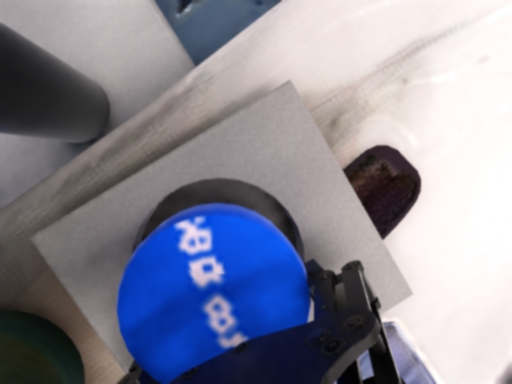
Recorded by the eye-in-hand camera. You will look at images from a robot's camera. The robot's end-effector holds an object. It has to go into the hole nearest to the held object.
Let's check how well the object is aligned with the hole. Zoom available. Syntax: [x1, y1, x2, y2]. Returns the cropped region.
[90, 84, 390, 384]
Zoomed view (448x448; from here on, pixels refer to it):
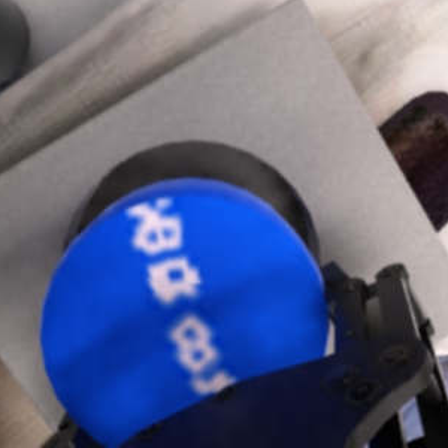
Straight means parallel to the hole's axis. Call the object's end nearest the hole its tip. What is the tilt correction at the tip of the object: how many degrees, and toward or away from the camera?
2° away from the camera
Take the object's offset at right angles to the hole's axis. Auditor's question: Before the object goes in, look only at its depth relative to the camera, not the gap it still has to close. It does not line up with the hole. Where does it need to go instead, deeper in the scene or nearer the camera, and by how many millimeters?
Nearer the camera, 8.1 mm
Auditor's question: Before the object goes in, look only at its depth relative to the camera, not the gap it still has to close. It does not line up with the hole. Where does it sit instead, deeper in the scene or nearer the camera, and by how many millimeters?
Deeper in the scene, 8.1 mm
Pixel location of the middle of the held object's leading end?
[190, 299]
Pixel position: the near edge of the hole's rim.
[200, 140]
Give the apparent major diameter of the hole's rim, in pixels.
262 px
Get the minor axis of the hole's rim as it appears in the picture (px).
252 px
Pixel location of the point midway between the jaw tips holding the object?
[217, 347]
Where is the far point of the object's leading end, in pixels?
[184, 415]
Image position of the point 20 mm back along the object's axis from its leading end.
[188, 327]
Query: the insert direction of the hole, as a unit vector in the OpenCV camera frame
[-0.09, -0.08, 0.99]
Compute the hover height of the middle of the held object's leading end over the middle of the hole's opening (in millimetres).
2.5 mm
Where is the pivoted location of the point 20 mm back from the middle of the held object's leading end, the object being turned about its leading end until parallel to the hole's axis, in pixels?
[188, 324]
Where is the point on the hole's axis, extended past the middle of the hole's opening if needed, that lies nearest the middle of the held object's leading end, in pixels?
[193, 272]
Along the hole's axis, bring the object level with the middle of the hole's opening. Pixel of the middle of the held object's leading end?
[190, 296]
